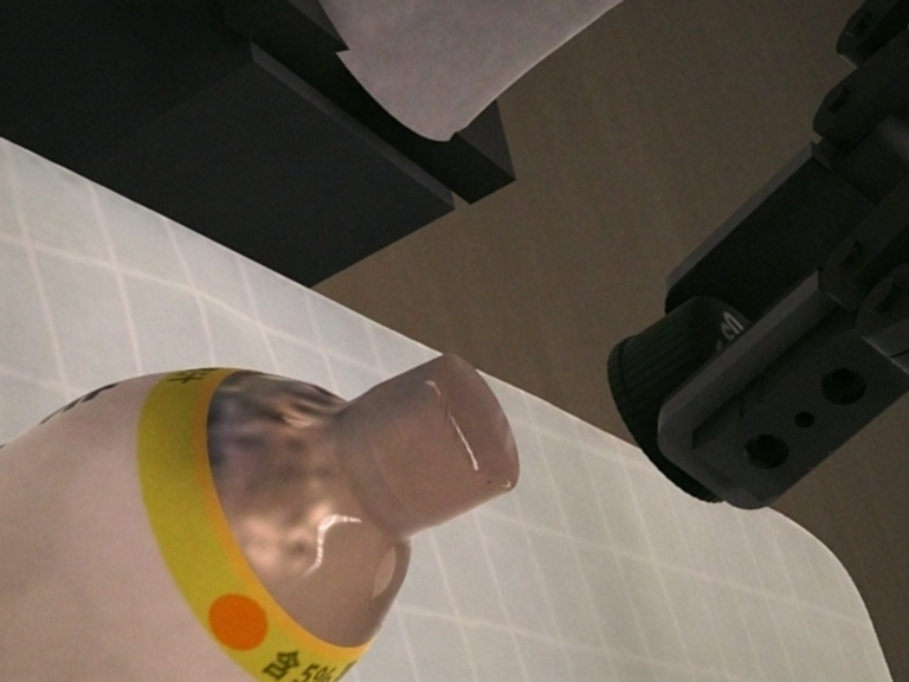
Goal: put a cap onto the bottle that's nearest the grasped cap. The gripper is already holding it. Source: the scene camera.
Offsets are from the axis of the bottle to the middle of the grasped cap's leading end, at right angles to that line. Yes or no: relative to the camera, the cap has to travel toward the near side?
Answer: Yes
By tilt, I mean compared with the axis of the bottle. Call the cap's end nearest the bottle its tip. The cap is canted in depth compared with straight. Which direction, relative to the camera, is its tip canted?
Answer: Away from the camera
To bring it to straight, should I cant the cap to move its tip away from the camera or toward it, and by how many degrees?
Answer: Tip toward the camera, 6°
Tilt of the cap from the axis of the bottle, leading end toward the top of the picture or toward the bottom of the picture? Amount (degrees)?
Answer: down, 9 deg
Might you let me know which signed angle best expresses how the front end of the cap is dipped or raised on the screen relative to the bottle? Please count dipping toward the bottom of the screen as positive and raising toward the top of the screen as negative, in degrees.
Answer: +9°
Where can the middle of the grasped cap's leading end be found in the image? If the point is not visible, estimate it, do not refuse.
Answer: (670, 422)
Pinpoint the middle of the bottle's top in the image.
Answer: (477, 422)
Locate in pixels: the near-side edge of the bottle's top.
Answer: (448, 434)
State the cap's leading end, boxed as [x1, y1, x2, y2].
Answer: [605, 343, 733, 504]
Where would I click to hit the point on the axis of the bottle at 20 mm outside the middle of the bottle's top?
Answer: (580, 371)
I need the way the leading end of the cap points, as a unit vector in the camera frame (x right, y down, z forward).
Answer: [-0.70, 0.55, 0.46]
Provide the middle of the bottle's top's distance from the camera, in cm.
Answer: 38.7 cm
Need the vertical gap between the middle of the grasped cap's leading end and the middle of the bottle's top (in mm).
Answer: 28 mm
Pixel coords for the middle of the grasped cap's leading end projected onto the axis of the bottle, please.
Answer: (621, 350)
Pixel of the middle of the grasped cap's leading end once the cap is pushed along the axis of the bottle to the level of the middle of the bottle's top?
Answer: (526, 491)
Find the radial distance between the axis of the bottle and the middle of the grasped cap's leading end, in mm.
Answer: 15 mm
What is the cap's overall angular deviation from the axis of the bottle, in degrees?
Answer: 11 deg
